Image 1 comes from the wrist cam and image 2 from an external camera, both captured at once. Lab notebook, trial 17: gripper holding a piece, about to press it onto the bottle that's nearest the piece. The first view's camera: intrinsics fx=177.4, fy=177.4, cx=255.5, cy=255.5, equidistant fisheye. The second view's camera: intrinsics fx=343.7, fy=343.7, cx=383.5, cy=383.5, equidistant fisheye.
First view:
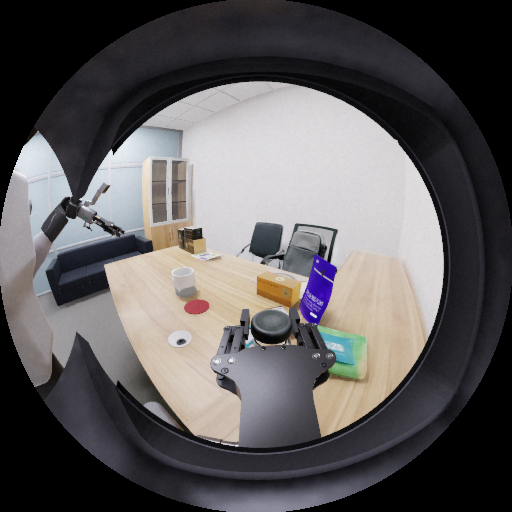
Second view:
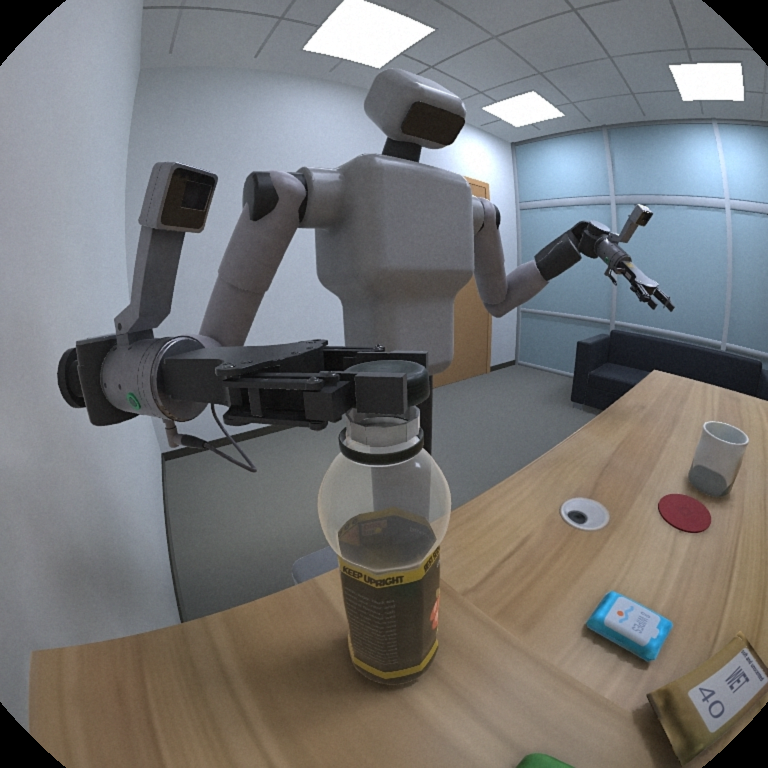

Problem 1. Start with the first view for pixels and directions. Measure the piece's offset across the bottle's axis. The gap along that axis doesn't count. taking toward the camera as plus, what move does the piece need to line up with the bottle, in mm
+1.5 mm

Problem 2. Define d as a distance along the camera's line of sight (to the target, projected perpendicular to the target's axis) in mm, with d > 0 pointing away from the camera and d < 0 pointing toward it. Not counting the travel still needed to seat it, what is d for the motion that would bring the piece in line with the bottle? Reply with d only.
-1.5

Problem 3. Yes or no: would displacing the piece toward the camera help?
Yes

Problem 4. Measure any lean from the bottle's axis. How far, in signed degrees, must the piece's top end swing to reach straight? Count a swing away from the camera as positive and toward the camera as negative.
+2°

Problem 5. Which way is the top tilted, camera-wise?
Toward the camera.

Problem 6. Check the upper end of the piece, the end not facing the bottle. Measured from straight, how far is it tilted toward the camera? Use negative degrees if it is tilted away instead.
2°
